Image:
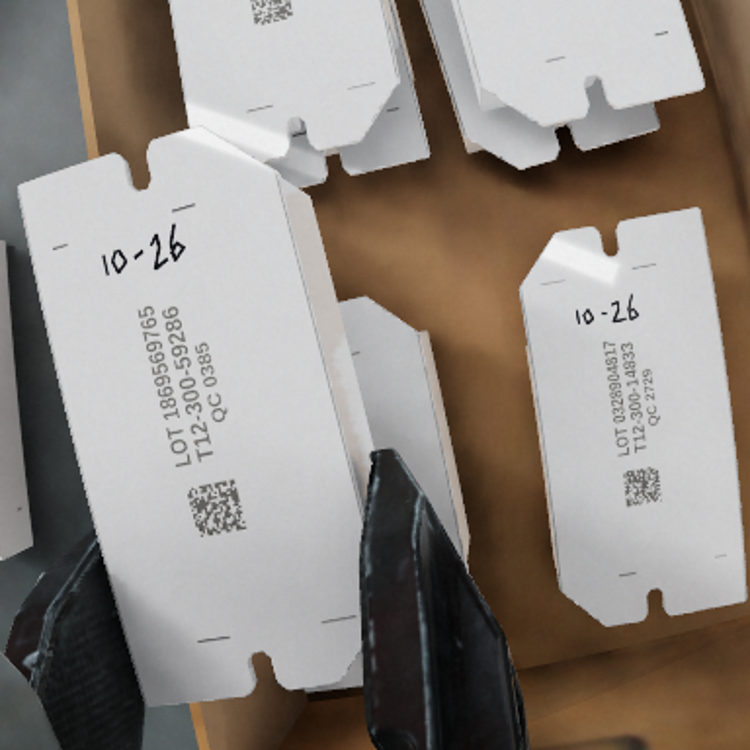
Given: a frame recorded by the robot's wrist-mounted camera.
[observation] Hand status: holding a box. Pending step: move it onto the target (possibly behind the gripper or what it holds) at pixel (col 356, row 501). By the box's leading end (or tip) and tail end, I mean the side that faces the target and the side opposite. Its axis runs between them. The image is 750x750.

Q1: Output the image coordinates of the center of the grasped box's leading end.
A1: [244, 405]
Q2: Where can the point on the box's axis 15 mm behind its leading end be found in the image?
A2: [219, 416]
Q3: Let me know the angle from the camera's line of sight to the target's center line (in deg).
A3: 15
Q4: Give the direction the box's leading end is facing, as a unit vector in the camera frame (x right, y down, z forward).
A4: [0.24, 0.05, 0.97]
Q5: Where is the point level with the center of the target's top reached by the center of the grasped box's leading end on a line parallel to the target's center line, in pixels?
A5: [291, 385]
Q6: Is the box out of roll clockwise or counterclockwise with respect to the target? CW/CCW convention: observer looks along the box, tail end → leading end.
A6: Counterclockwise
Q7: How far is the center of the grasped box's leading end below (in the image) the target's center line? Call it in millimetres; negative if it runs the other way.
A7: -24.2
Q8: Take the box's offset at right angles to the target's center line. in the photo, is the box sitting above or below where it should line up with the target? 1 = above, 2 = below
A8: 1
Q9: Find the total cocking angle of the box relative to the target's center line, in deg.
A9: 1
